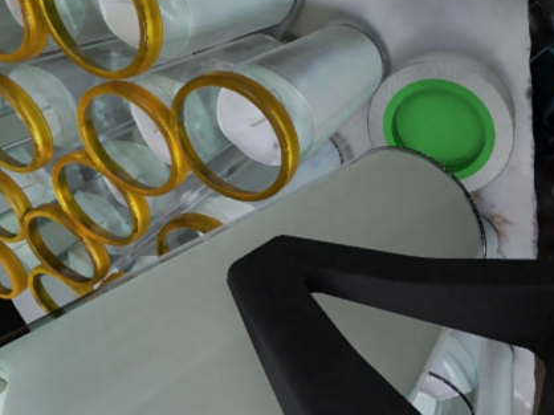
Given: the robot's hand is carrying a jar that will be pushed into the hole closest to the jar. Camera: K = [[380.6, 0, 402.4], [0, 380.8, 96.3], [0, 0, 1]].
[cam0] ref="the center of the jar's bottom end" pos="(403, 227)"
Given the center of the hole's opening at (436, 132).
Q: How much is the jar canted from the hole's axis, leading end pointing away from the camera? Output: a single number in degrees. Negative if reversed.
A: 6
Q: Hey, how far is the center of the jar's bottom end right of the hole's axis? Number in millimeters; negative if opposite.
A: 4.1
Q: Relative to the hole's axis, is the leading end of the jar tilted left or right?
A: right
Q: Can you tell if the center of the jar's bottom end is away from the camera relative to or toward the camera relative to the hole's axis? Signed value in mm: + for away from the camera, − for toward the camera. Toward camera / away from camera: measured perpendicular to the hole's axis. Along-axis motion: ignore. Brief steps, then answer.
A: Leading end at (403, 227), hole at (436, 132)
Gap along the axis ≈ 130.8 mm
Pushed straight in, it lands at (454, 107)
Its miss has a component of 30.3 px toward the camera
Scale that way ≈ 1.21 px/mm
Offset = 30.3 / 1.21 = 25.0 mm
=> -25.0
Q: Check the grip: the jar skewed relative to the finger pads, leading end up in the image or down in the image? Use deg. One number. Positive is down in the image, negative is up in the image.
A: -1
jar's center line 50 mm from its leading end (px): (325, 302)
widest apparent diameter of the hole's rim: 96 px
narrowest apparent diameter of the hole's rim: 83 px
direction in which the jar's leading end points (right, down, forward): [0.48, -0.16, 0.86]
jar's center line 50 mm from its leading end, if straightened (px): (357, 338)
